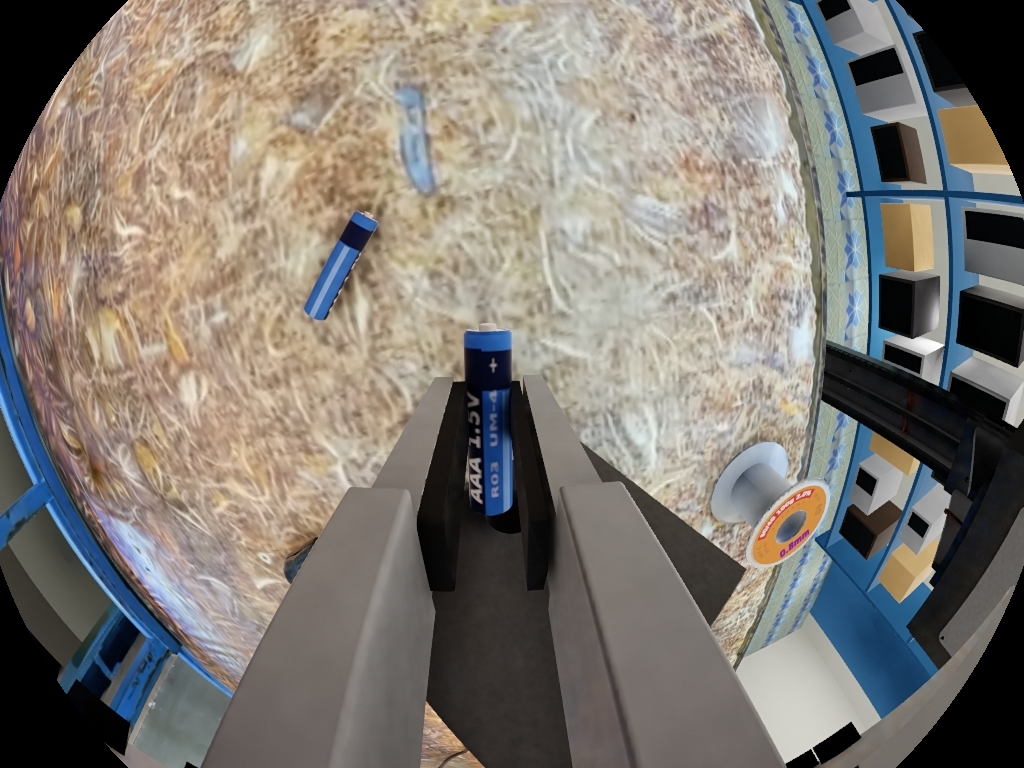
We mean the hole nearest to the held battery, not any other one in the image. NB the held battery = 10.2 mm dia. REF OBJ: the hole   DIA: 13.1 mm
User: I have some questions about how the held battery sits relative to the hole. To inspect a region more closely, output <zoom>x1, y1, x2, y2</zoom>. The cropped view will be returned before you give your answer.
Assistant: <zoom>370, 360, 620, 610</zoom>
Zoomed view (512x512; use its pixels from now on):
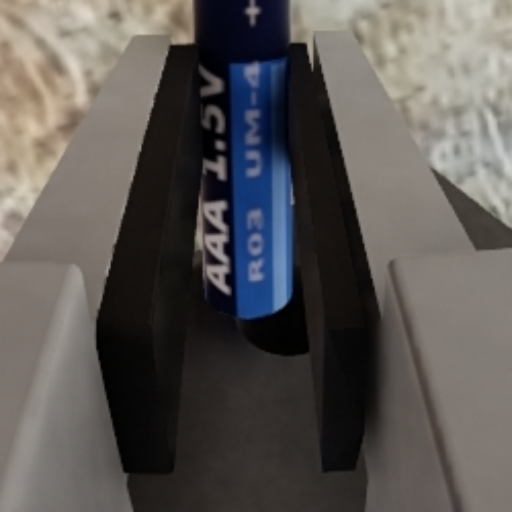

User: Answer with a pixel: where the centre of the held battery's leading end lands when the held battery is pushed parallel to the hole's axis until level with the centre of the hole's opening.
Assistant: (248, 309)

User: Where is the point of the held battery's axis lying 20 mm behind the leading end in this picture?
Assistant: (244, 141)

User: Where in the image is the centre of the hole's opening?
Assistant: (288, 308)

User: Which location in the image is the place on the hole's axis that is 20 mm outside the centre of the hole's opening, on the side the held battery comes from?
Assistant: (294, 205)

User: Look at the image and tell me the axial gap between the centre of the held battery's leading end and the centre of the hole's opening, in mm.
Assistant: 2 mm

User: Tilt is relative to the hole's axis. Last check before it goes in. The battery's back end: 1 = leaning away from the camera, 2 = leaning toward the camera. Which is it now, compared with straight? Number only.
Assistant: 1

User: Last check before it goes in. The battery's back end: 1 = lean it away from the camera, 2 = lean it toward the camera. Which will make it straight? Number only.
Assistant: 2

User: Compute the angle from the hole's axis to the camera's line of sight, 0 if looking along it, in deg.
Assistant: 31°

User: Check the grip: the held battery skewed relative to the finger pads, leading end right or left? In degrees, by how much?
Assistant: left, 1°

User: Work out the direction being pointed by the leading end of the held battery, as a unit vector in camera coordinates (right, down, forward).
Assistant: [0.00, 0.97, 0.23]

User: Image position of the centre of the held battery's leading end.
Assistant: (248, 299)

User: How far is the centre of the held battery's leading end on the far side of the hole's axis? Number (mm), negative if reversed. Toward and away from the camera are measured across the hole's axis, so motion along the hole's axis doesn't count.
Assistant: 0

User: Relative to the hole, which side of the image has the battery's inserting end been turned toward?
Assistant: Right

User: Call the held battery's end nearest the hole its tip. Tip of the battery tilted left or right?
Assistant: Right
